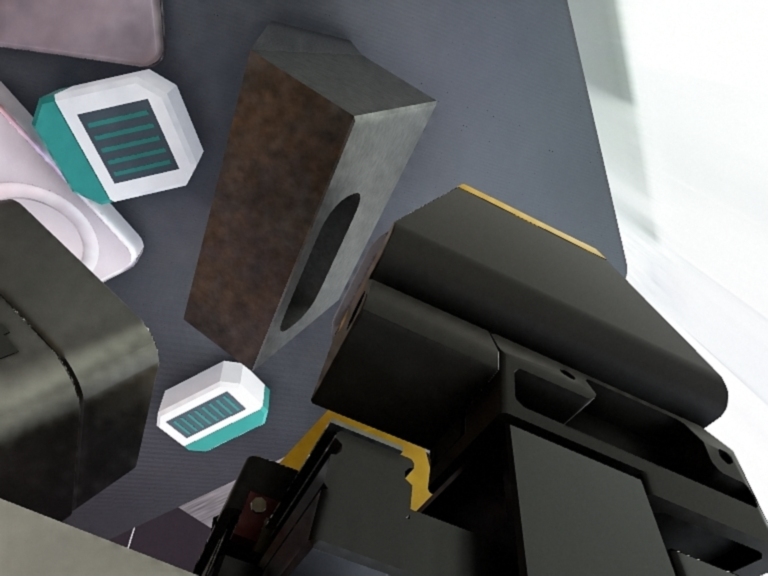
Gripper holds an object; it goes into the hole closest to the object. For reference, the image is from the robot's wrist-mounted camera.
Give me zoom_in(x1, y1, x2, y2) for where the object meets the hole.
zoom_in(180, 80, 470, 370)
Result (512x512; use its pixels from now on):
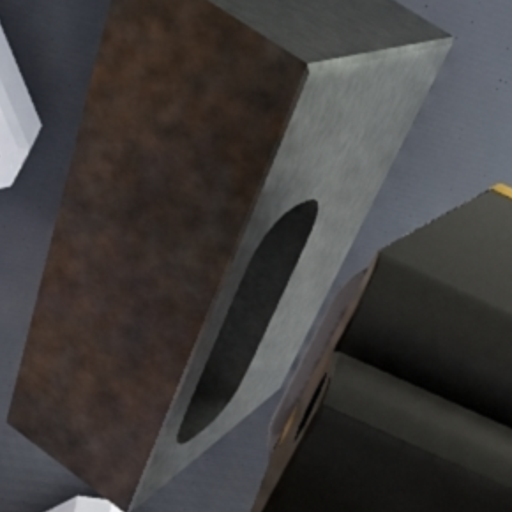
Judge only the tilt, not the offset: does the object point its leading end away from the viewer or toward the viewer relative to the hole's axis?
away
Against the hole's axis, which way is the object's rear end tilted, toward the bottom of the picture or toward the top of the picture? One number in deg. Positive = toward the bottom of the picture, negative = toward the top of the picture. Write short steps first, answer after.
Leading end at (309, 352)
10 mm back along its center line: (353, 384)
If it were straight, that would be at (354, 383)
The difference has a component of 1.3 px toward the bottom of the picture
At about 5.51 px/mm, that's 1.3 / 5.51 = 0.2 mm
Its rear end leans asin(0.2 / 10) = 1° that way, so its leading end points toward the top of the picture
=> 1
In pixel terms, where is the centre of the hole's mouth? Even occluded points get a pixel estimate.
(245, 329)
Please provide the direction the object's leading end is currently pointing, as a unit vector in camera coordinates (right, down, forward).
[-0.80, -0.58, 0.17]
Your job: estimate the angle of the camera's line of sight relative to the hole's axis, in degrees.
74°
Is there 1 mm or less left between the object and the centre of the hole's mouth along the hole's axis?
no
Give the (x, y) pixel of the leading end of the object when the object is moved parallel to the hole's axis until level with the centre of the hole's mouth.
(258, 316)
